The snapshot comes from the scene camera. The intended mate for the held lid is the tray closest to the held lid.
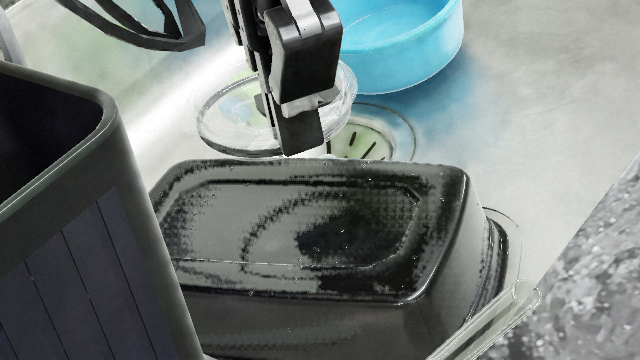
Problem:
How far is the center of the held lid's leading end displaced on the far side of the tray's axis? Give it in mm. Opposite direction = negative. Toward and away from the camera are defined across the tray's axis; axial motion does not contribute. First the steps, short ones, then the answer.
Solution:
Leading end at (275, 118), tray at (282, 220)
Gap along the axis ≈ 37.4 mm
Pushed straight on, it lands at (291, 174)
Its miss has a component of 41.8 px further from the camera
Scale that way ≈ 1.11 px/mm
Offset = 41.8 / 1.11 = 37.7 mm
Answer: 37.7
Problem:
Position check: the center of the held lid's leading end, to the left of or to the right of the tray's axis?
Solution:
Right
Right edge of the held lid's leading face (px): (349, 101)
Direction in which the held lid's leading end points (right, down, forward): [0.15, 0.82, 0.56]
